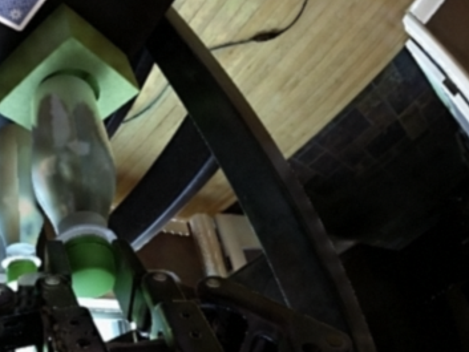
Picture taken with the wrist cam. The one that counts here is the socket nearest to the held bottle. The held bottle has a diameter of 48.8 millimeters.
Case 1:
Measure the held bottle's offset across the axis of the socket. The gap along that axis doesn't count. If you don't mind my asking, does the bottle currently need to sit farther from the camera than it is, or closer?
closer

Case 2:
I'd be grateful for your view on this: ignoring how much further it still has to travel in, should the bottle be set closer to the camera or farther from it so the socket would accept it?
closer

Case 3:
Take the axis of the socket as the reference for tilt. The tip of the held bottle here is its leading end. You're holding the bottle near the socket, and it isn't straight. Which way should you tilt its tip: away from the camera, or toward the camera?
toward

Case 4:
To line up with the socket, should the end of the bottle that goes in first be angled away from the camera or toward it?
toward

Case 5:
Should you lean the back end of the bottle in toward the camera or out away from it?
away

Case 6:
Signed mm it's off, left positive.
4.8 mm

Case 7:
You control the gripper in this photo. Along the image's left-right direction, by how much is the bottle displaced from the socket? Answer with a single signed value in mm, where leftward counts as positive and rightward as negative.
+4.8 mm

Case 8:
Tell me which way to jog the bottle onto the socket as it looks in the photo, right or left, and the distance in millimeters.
Right, 4.8 millimeters
